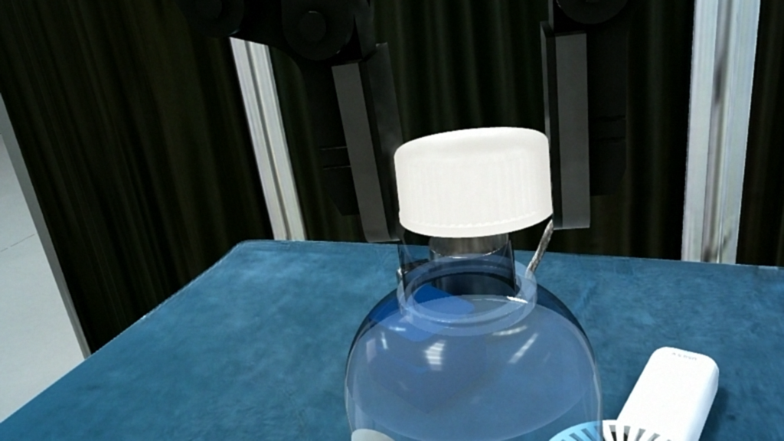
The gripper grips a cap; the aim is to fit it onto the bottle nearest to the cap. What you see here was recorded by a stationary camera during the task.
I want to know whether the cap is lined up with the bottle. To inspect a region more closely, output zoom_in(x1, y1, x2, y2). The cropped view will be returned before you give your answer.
zoom_in(360, 100, 680, 420)
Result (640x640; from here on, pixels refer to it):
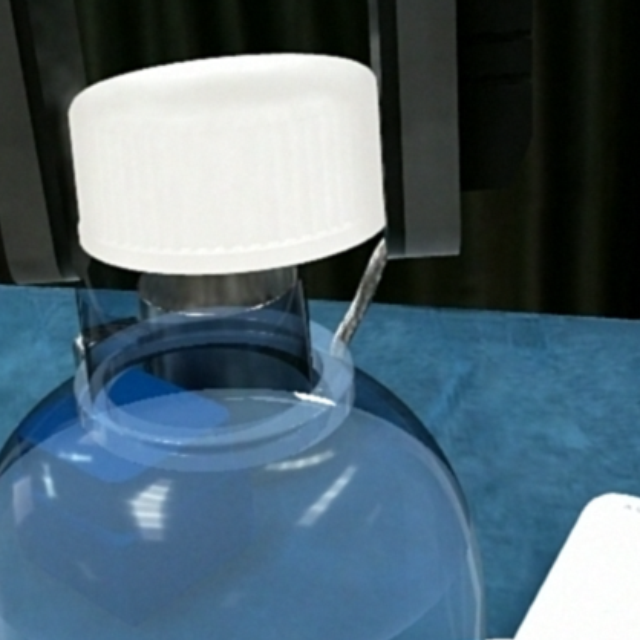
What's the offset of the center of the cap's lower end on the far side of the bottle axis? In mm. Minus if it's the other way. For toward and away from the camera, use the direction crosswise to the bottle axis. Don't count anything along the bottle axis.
-4.5
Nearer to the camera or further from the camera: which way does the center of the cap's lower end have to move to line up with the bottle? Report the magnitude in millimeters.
4.5 mm further
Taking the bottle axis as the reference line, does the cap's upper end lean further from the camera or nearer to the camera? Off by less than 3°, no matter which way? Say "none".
Further
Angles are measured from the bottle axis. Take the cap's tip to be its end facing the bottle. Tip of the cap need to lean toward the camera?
No
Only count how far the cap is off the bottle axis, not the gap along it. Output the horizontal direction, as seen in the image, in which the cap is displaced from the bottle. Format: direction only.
right
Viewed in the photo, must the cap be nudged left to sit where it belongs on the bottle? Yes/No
Yes
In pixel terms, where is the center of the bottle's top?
(211, 368)
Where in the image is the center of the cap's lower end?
(231, 223)
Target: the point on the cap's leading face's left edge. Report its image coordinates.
(80, 237)
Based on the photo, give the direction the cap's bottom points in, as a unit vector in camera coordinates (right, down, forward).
[0.12, 0.95, 0.29]
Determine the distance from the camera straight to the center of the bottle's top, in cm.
14.8 cm
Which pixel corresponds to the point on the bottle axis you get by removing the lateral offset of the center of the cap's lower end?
(196, 210)
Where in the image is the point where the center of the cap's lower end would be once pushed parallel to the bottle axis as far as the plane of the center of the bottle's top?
(245, 385)
